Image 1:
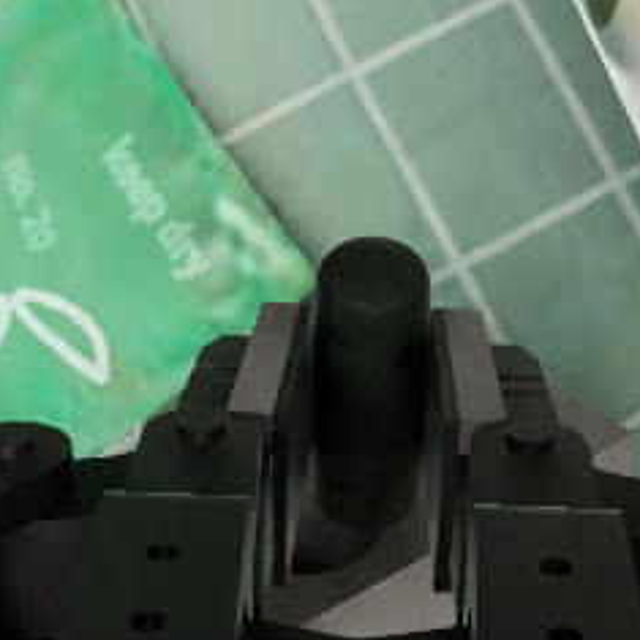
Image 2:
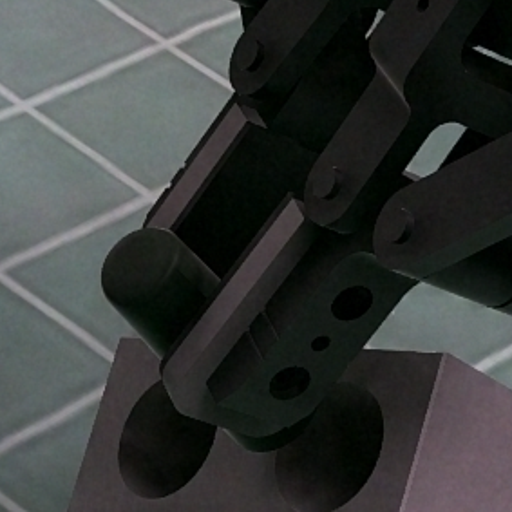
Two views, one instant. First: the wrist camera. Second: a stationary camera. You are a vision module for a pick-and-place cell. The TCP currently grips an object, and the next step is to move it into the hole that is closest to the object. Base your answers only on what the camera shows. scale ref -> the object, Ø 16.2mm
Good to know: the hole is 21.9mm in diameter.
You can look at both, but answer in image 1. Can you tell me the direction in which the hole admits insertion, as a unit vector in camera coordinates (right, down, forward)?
[0.01, 0.92, 0.39]
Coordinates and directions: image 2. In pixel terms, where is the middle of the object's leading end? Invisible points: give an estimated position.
(274, 407)
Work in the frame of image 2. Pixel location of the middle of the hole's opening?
(328, 447)
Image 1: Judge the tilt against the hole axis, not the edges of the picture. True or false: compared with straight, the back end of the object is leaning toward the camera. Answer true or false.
true
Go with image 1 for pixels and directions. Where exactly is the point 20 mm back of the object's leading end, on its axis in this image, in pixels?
(369, 392)
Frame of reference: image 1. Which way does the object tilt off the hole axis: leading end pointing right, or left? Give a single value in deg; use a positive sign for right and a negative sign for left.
-1
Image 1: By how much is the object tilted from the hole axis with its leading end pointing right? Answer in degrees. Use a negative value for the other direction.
-1
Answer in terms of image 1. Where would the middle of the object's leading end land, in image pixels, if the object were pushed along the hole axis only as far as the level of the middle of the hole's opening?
(366, 516)
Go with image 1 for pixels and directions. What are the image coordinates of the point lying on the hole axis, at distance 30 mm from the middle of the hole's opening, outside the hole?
(300, 353)
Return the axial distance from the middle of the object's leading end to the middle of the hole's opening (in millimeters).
6
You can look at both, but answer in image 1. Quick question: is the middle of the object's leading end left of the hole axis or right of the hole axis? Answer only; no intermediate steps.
right
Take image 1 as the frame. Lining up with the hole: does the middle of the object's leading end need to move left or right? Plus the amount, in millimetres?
9 mm left
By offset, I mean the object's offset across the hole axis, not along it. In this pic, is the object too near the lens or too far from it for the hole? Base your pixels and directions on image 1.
Too far
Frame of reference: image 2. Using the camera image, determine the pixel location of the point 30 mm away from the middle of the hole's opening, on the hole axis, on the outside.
(201, 380)
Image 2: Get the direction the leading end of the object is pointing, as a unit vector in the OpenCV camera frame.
[0.48, 0.56, 0.67]
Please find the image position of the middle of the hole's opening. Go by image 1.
(307, 524)
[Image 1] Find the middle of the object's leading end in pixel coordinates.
(366, 485)
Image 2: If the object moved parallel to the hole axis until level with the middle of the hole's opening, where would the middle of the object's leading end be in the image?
(298, 420)
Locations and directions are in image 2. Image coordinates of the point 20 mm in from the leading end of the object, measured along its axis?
(211, 340)
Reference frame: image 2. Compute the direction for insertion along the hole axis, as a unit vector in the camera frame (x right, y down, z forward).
[0.65, 0.40, 0.65]
